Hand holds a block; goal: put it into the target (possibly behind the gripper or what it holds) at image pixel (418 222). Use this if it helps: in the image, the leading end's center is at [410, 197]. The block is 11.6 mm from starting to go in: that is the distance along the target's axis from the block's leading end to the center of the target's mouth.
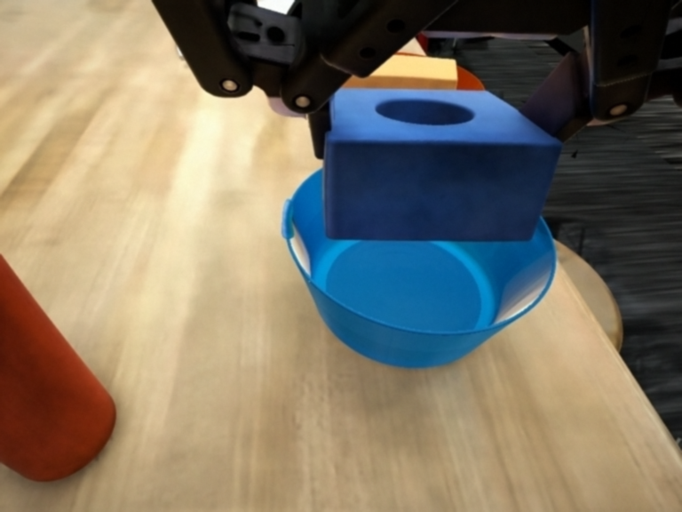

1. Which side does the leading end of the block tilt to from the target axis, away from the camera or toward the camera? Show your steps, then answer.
Leading end at [410, 197]
30 mm back along its center line: [419, 128]
If it were straight, that would be at [423, 135]
The difference has a component of 7.9 px away from the camera
At about 1.28 px/mm, that's 7.9 / 1.28 = 6.2 mm
Its back end leans asin(6.2 / 30) = 12° that way, so its leading end points toward the camera
Final answer: toward
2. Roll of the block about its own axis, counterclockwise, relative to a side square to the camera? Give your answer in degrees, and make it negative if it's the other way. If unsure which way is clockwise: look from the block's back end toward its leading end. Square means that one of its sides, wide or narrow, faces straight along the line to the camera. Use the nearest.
13
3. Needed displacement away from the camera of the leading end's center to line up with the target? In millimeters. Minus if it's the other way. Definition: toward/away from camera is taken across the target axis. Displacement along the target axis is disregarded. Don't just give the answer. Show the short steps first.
Leading end at [410, 197], target at [418, 222]
Gap along the axis ≈ 11.6 mm
Pushed straight in, it lands at [406, 217]
Its miss has a component of 2.4 px away from the camera
Scale that way ≈ 1.42 px/mm
Offset = 2.4 / 1.42 = 1.7 mm
Final answer: -1.7
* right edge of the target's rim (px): [553, 249]
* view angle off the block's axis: 65°
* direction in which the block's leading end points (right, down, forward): [-0.03, 0.83, 0.56]
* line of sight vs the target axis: 50°
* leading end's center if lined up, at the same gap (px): [423, 202]
